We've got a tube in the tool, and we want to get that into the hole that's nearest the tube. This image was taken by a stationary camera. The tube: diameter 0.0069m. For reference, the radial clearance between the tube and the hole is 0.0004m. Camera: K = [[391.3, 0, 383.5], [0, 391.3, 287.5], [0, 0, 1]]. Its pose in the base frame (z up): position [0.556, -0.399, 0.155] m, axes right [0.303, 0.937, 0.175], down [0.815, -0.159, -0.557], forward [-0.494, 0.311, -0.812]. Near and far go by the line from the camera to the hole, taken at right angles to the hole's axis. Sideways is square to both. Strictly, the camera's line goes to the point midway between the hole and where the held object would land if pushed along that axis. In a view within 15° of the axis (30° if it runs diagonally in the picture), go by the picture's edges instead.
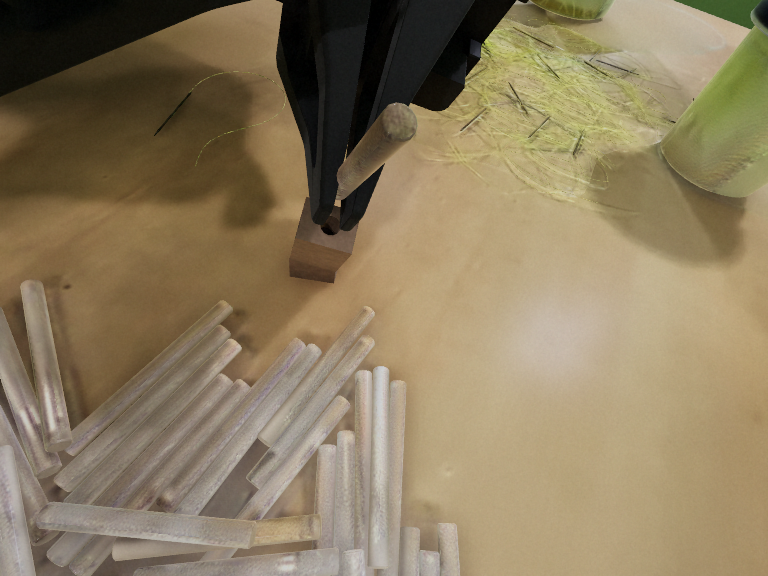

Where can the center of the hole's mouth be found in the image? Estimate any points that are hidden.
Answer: [330, 225]
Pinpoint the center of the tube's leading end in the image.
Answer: [337, 189]
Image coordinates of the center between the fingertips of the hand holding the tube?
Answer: [336, 221]
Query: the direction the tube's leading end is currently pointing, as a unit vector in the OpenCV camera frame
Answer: [-0.32, -0.02, 0.95]
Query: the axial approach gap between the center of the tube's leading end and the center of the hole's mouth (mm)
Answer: 28.3
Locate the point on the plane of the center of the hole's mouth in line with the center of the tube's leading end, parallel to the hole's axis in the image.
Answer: [324, 218]
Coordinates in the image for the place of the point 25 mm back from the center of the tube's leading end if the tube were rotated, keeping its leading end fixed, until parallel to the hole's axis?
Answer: [355, 149]
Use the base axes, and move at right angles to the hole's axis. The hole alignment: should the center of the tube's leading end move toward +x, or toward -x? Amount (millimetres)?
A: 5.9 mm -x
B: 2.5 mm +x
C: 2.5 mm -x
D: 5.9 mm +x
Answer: B
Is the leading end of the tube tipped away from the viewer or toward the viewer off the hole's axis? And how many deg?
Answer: 8.1 degrees away
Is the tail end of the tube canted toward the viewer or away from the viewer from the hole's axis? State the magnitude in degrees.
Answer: 8.1 degrees toward
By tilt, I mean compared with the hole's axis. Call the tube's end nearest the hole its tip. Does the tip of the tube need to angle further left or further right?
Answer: Further right
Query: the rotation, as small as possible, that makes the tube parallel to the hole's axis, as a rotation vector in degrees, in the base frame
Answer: [0, -10, 0]
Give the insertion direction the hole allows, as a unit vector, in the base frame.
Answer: [-0.43, 0.00, -0.90]
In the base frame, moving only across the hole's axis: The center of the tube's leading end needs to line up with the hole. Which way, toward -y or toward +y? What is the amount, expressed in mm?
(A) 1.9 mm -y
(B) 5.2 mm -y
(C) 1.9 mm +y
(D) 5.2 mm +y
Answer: C
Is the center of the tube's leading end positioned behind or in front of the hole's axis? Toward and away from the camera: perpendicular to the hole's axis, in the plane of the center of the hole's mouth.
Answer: Behind
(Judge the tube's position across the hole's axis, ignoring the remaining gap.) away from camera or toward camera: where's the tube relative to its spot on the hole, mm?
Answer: away from camera, 1.2 mm
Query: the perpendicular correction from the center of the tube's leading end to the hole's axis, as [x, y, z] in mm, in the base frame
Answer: [2.5, 1.9, -1.2]
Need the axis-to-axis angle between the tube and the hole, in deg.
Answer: 9.7
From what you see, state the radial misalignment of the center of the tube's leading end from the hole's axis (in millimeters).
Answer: 3.4
